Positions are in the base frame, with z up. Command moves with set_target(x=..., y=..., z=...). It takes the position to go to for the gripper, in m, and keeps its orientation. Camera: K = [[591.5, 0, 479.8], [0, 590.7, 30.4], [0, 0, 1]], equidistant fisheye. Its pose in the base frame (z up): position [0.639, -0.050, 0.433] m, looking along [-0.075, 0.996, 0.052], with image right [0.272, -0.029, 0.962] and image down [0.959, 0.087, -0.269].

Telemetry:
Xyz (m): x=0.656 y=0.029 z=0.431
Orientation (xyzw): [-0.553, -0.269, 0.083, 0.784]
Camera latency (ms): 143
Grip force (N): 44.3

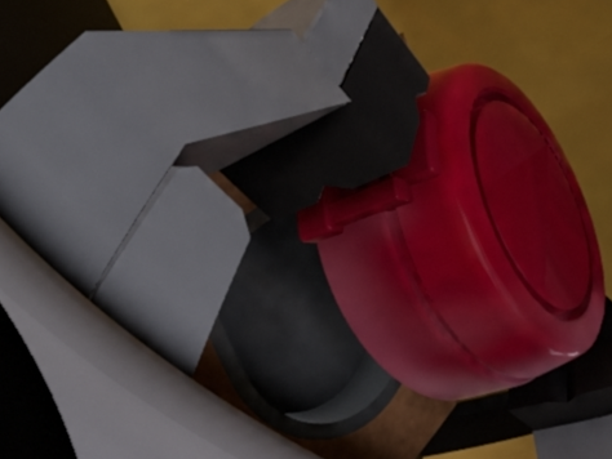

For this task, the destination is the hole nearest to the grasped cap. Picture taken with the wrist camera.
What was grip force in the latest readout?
44.3 N
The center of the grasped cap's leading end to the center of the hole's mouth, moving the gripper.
set_target(x=0.672, y=0.057, z=0.405)
